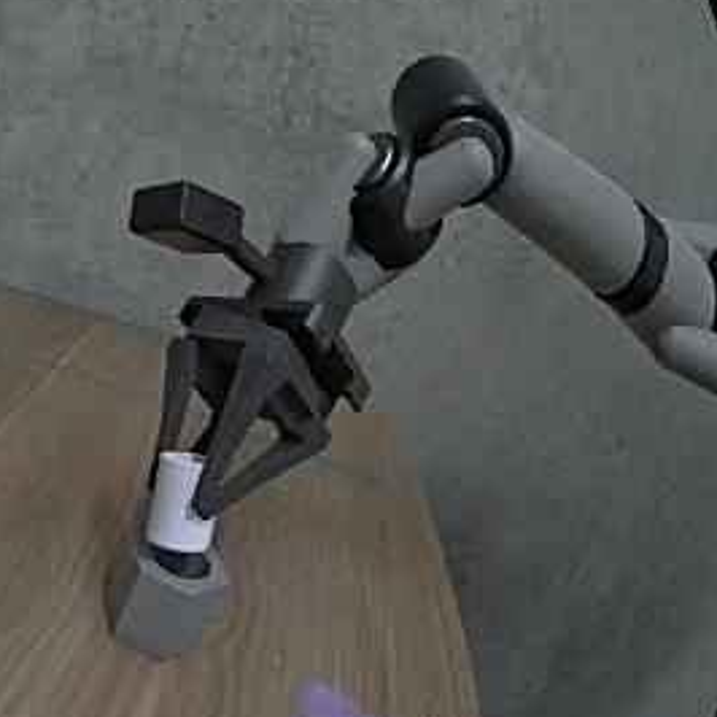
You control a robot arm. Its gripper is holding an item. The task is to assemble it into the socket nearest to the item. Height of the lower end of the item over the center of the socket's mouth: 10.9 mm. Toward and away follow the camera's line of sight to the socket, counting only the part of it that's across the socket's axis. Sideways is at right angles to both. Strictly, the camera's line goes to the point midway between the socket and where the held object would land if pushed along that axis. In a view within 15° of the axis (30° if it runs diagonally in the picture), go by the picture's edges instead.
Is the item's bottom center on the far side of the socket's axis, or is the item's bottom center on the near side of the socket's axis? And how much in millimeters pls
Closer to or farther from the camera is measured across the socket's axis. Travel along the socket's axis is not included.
Unclear from this view: somewhere between 17.0 mm to the near side and 5.0 mm to the near side. A closer look or another angle would help.
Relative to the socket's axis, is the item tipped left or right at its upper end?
Left
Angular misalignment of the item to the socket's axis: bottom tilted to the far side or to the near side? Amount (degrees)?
14 deg to the near side
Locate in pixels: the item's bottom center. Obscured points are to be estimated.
(177, 543)
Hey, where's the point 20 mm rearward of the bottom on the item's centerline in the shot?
(184, 503)
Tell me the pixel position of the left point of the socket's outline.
(150, 545)
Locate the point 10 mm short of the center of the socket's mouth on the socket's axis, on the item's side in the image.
(187, 542)
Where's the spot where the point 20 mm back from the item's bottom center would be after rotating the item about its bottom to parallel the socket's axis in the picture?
(190, 508)
